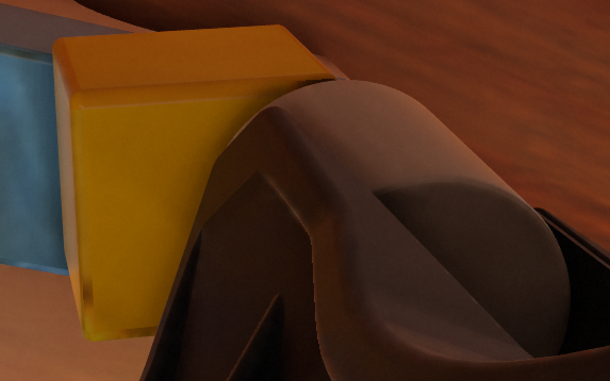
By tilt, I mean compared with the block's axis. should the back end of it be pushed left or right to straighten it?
left
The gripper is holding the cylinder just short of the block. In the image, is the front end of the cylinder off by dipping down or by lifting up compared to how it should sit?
up
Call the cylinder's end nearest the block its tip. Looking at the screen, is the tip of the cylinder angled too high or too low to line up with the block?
Too high
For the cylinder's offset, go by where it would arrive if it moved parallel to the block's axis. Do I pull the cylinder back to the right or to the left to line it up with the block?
left
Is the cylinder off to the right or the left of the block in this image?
The right
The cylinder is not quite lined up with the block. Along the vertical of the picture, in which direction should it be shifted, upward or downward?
Downward
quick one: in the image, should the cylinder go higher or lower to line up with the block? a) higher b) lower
b
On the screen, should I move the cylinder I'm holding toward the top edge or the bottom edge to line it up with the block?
bottom
